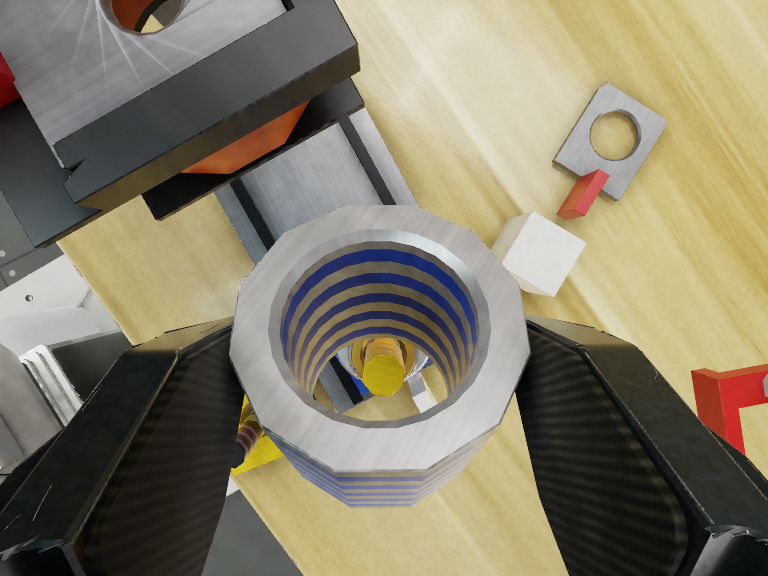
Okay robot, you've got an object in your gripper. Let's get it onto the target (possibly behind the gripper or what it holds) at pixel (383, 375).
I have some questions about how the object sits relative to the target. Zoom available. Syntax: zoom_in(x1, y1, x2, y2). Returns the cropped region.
zoom_in(280, 256, 600, 576)
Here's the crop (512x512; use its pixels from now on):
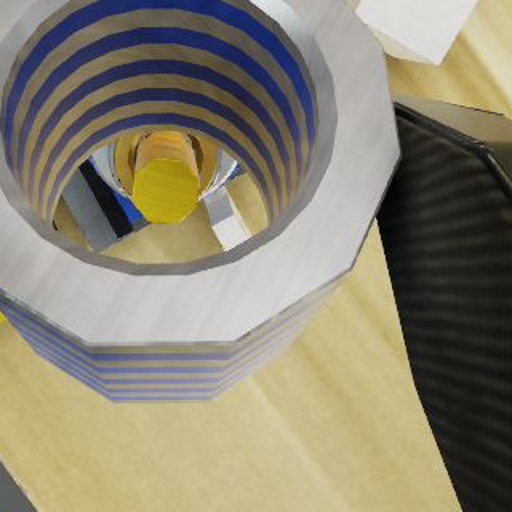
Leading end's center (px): [160, 233]
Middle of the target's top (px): [165, 191]
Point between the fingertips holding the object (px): [158, 110]
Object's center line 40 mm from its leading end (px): [159, 115]
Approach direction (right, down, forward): [0.00, -0.05, 1.00]
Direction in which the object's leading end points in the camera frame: [-0.01, 0.51, 0.86]
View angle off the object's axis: 17.1°
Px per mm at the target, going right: 5.8
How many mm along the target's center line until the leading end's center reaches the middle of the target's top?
Hard to tell when looking along the axis: probably 9 to 23 mm. A look from the side would help.
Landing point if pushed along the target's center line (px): [160, 202]
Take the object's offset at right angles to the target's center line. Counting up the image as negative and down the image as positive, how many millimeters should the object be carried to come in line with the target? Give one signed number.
-1.9 mm
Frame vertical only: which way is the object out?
Toward the bottom
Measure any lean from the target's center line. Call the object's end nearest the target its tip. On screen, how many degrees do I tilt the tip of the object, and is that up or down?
33.2°, up
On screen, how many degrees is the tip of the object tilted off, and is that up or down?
33.2°, down
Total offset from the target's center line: 2.0 mm
